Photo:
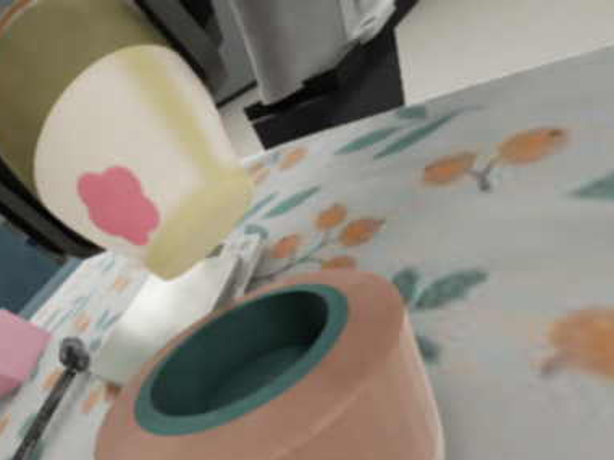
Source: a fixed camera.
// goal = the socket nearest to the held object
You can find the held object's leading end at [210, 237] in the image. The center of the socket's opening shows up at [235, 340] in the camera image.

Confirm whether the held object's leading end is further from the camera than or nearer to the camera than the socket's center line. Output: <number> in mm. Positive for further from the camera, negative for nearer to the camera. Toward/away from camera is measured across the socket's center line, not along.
11.3
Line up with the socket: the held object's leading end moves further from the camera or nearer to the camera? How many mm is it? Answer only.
11.3 mm nearer
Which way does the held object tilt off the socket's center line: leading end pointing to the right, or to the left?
right
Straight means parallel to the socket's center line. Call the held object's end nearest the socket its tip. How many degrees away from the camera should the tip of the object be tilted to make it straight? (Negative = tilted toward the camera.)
14°
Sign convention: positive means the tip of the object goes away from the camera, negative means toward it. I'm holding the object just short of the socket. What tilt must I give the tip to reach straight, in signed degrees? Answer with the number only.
14
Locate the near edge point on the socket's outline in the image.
[255, 391]
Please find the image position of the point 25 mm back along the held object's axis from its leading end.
[152, 178]
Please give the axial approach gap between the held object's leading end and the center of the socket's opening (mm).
29.7
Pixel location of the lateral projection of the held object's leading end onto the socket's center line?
[184, 252]
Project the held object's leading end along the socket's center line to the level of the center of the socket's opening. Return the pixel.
[252, 316]
